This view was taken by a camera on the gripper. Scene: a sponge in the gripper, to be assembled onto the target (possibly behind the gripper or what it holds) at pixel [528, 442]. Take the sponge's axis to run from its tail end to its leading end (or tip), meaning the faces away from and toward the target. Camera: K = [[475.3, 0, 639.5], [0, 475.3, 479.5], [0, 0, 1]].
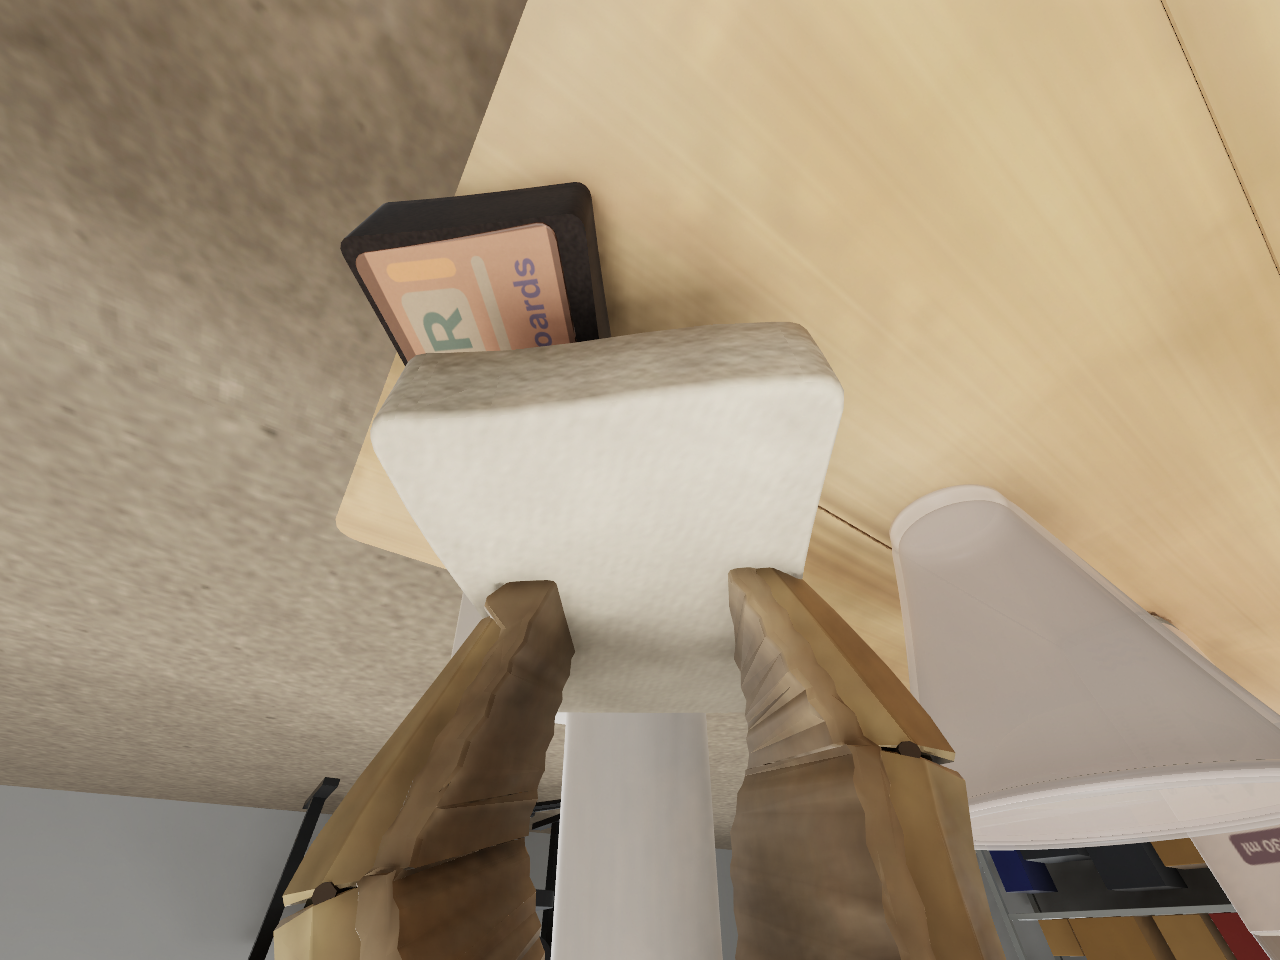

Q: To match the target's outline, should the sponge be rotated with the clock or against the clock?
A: with

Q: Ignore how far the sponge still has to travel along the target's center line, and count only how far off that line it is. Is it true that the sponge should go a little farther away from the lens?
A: Yes

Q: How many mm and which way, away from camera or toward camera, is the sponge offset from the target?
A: 8.7 mm toward the camera.

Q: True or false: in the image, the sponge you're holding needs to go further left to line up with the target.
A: True

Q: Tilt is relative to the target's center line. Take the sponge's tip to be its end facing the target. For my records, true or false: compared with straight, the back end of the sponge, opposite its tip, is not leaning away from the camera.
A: True

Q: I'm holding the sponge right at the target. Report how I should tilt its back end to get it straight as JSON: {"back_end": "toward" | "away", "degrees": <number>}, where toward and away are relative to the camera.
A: {"back_end": "away", "degrees": 3.2}
